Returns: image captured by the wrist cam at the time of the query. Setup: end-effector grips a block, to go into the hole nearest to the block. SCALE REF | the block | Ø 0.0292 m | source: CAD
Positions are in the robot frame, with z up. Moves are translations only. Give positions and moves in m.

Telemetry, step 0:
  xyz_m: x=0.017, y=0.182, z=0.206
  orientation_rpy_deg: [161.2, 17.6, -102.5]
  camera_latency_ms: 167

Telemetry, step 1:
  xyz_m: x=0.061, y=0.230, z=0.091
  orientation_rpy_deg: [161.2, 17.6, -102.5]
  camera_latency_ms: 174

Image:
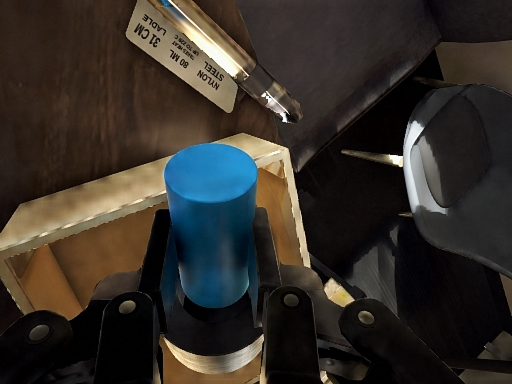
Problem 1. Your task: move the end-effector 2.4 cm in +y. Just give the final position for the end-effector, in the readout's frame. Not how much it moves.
x=0.061, y=0.254, z=0.091
